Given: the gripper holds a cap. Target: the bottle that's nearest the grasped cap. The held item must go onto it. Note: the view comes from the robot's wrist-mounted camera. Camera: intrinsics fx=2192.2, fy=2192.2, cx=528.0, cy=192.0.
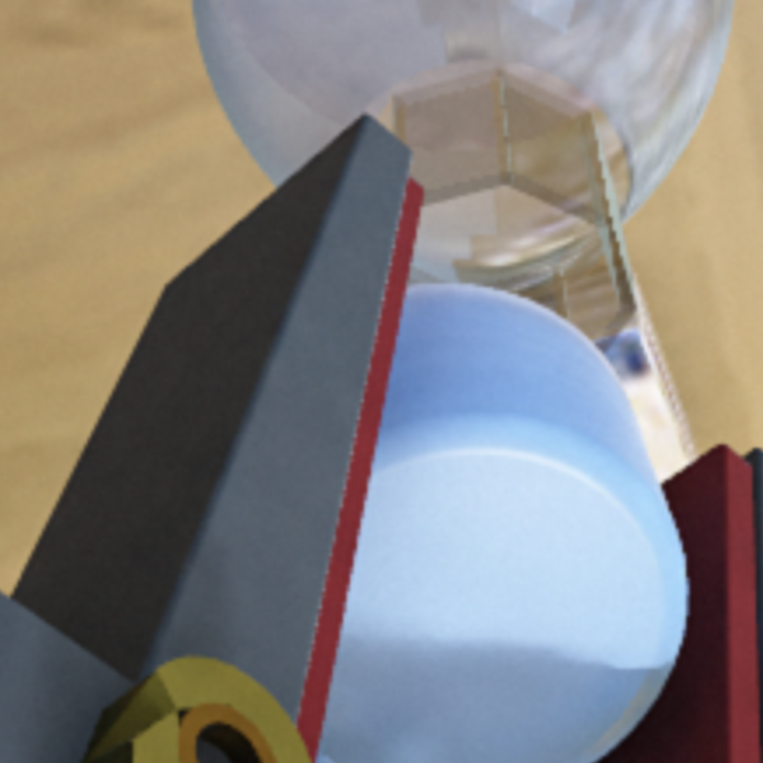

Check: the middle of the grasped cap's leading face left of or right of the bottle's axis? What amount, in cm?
Left, 0.56 cm
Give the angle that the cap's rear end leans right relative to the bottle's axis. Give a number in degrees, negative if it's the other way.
5
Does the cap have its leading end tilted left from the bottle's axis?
Yes
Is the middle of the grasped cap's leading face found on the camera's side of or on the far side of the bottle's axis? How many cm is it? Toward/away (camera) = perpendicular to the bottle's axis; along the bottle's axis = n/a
Camera's side, 0.53 cm
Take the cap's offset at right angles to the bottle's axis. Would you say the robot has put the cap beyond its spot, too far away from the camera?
No
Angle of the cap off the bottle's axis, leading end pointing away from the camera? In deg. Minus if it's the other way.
10
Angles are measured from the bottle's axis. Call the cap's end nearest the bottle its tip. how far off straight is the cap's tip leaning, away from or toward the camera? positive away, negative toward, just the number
+10°
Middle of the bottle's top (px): (489, 298)
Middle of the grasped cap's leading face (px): (431, 470)
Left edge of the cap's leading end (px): (221, 493)
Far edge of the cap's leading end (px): (447, 648)
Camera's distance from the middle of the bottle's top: 19.5 cm
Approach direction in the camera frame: [-0.06, -0.53, 0.85]
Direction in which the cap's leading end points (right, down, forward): [-0.14, -0.36, 0.92]
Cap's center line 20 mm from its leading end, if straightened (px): (439, 656)
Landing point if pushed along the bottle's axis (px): (423, 252)
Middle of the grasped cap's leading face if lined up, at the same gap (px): (507, 518)
